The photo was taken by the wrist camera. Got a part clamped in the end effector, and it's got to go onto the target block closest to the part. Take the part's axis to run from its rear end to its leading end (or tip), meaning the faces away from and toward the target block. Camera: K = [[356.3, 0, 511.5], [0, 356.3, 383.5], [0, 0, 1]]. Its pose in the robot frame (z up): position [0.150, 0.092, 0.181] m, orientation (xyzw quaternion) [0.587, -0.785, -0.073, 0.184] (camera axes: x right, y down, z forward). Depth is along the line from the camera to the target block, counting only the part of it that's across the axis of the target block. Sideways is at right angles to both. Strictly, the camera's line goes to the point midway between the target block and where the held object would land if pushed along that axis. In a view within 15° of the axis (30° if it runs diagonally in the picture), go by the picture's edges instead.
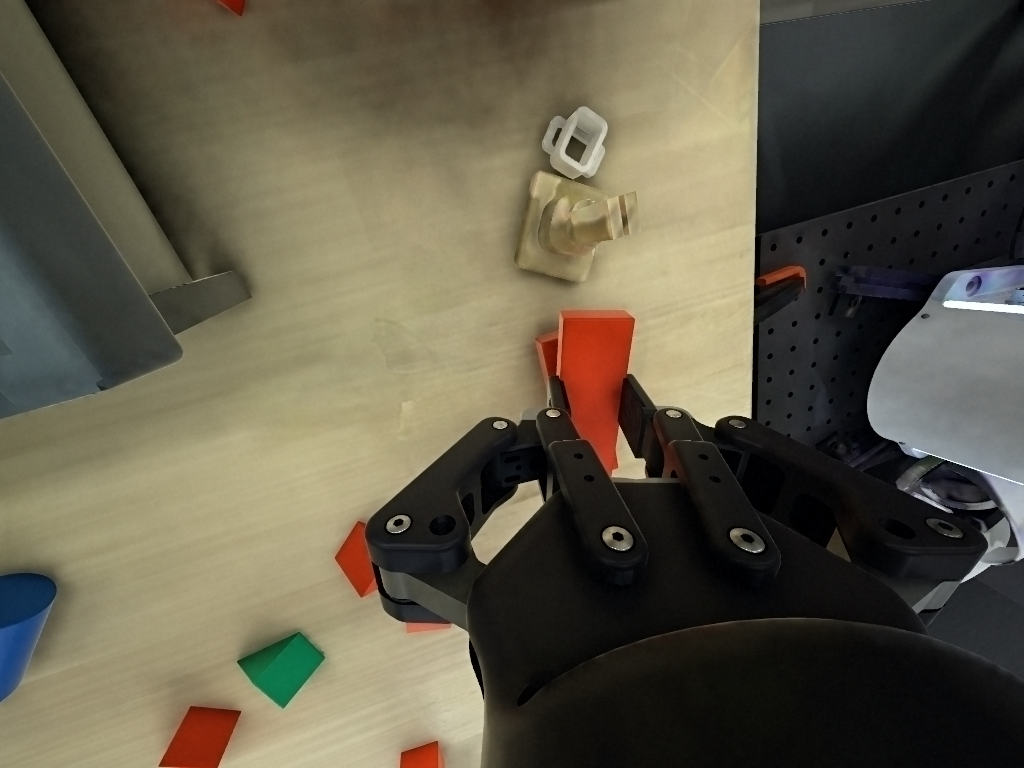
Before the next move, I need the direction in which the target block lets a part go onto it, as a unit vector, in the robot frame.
[0.00, 0.00, -1.00]
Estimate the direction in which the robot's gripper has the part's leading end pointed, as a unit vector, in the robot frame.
[0.06, -0.22, -0.97]
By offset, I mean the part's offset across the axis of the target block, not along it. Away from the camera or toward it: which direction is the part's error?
Toward the camera.
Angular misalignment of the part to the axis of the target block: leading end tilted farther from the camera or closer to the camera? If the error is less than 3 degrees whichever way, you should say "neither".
farther
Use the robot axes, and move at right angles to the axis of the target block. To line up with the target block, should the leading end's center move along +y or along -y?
-y
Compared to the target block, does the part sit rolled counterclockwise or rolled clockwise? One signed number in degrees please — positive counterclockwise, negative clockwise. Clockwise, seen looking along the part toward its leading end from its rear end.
-13
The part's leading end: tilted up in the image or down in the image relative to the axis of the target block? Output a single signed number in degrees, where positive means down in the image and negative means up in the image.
-13
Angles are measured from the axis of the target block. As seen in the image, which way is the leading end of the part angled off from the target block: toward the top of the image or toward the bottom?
top
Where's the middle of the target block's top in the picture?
(584, 411)
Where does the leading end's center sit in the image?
(584, 397)
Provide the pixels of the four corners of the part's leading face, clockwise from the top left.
(559, 309), (625, 309), (604, 467), (551, 468)
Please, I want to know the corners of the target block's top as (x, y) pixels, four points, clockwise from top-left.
(540, 343), (596, 326), (619, 468), (572, 485)
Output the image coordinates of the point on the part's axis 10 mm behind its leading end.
(588, 407)
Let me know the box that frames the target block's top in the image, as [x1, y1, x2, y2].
[540, 326, 619, 485]
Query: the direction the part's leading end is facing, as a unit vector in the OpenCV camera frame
[0.00, -0.44, 0.90]
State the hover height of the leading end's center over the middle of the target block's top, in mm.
12.2
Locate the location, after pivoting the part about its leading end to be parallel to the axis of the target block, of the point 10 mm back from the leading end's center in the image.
(592, 405)
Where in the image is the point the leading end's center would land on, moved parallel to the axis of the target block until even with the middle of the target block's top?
(575, 389)
